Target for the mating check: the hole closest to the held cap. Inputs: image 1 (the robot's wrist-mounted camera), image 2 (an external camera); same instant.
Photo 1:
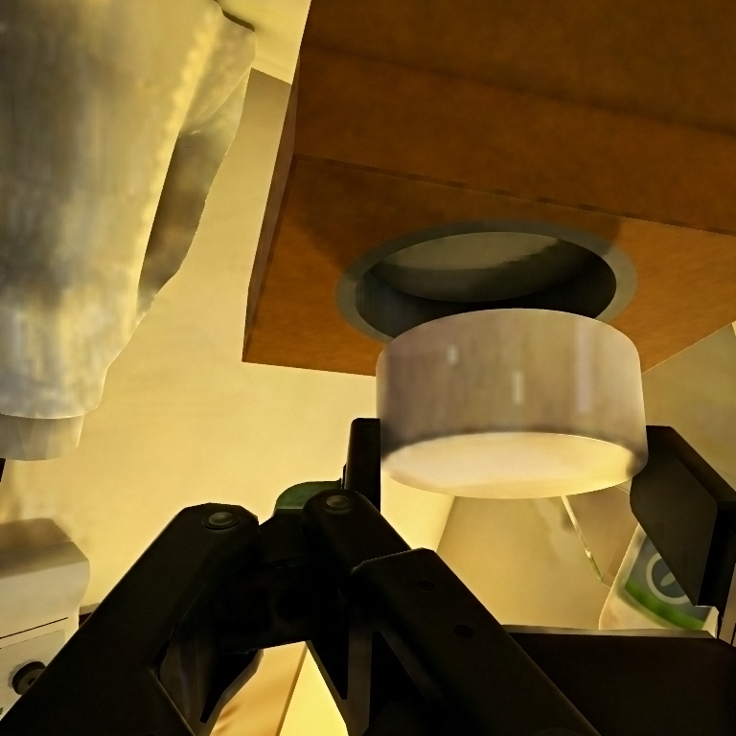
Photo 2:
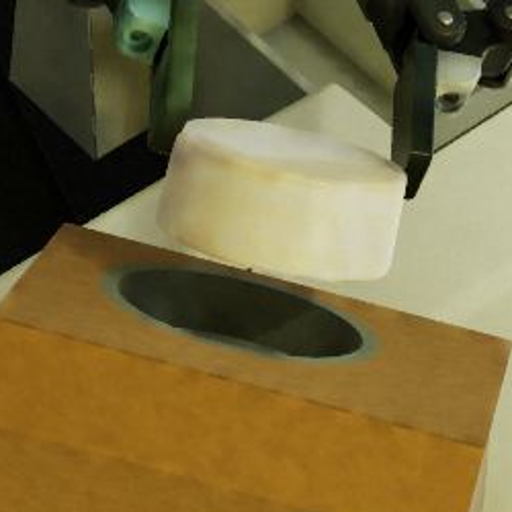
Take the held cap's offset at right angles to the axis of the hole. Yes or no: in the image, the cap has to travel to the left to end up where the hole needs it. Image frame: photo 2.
Yes

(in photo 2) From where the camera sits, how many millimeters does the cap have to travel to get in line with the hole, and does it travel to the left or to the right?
3.8 mm, to the left

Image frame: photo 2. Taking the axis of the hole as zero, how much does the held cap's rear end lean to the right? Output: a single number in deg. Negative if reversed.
-1

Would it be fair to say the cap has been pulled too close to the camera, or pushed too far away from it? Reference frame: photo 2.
pushed

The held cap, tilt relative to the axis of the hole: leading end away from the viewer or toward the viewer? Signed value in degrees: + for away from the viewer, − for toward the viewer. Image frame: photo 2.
-1
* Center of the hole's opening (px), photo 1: (481, 301)
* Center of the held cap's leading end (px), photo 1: (503, 364)
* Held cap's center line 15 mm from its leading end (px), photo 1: (505, 423)
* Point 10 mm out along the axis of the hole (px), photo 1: (483, 337)
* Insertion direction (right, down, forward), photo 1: [0.02, -0.93, 0.36]
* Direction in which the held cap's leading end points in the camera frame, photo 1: [0.04, -0.92, 0.39]
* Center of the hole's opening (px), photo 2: (240, 312)
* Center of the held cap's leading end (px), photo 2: (271, 247)
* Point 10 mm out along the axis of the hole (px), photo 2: (249, 276)
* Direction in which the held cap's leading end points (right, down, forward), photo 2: [-0.21, 0.96, 0.20]
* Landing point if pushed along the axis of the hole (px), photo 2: (254, 313)
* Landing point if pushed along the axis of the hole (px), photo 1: (499, 297)

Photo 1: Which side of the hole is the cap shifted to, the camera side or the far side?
The camera side, 1.2 mm.

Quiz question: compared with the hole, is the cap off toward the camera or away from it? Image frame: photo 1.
Toward it
